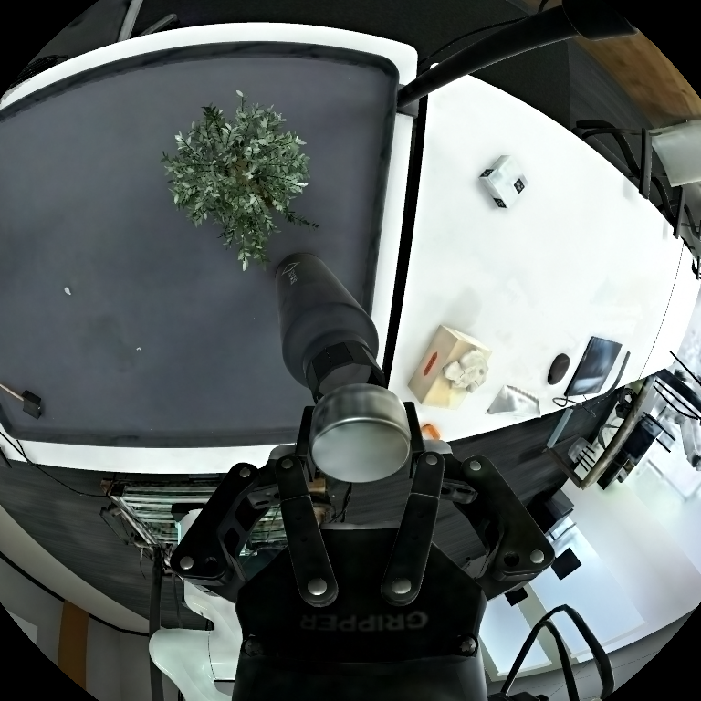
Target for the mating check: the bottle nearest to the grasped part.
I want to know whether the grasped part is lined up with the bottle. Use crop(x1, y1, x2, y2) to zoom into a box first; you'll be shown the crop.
crop(300, 330, 440, 470)
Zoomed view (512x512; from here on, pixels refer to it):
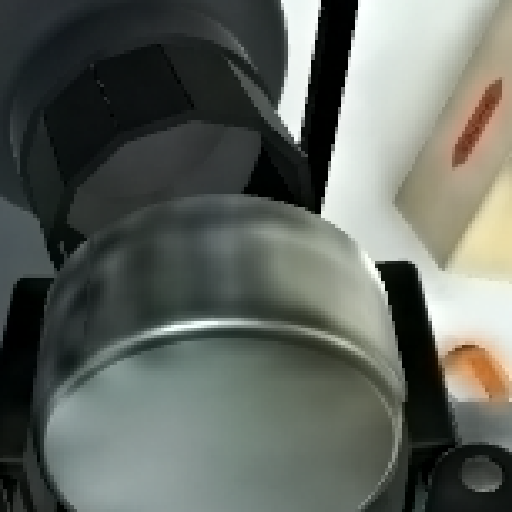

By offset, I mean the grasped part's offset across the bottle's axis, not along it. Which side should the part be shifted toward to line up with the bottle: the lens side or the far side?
the lens side
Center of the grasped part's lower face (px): (216, 330)
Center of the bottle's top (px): (185, 231)
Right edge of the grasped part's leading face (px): (384, 285)
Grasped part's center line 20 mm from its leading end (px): (221, 435)
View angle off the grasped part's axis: 44 deg
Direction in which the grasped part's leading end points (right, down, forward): [-0.01, -0.51, 0.86]
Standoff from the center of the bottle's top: 19.6 mm
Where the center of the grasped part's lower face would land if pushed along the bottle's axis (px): (181, 250)
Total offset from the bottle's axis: 3.7 mm
